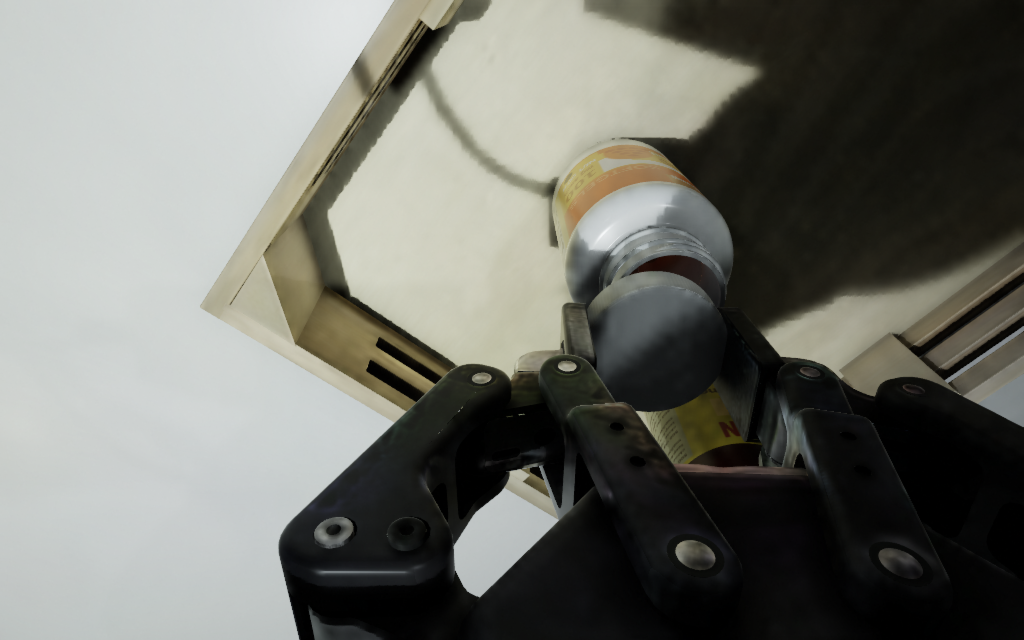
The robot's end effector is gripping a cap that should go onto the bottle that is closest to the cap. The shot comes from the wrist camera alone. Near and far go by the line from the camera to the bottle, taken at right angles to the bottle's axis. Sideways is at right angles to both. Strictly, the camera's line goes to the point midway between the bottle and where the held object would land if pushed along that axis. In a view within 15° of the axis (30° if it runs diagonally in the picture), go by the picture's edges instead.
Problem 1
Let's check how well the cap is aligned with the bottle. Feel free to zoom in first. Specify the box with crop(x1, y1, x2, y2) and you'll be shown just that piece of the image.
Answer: crop(540, 190, 830, 480)
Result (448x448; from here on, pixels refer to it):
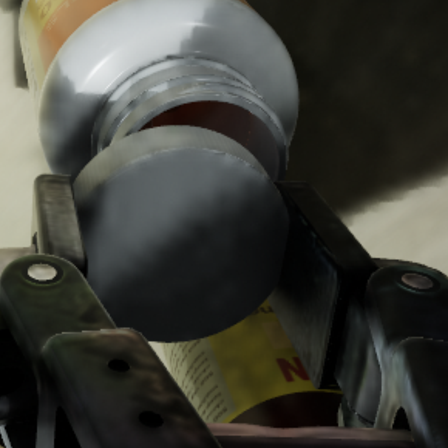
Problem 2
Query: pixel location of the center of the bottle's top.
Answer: (197, 176)
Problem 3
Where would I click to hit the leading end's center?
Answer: (166, 223)
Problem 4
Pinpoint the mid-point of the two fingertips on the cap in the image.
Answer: (164, 225)
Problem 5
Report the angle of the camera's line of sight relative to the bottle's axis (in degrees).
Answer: 31.3°
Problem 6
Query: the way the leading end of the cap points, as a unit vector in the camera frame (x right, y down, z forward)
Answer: [0.02, -0.44, 0.90]
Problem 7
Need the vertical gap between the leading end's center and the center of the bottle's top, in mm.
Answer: 8.3 mm
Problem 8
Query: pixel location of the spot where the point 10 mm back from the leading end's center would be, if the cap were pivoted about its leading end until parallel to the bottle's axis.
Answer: (178, 251)
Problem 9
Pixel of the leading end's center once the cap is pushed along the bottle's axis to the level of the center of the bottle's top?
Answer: (158, 202)
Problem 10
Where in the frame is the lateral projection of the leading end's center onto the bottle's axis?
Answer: (208, 196)
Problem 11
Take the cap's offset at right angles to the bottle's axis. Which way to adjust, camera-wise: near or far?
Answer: Near.
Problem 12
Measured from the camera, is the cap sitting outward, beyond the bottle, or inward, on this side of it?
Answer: Outward
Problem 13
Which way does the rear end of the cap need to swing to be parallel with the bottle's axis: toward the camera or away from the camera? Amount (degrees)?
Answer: Away, 3.1°
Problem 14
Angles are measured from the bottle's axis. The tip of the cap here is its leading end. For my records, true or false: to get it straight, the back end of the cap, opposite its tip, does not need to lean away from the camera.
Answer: False
